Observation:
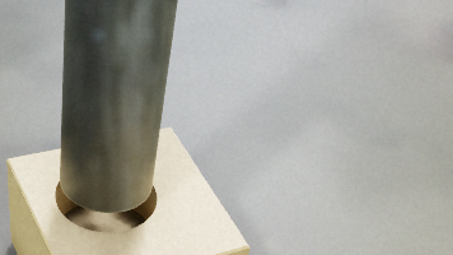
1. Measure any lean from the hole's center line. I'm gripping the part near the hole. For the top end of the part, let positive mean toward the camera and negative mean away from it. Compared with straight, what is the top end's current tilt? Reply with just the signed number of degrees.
-2
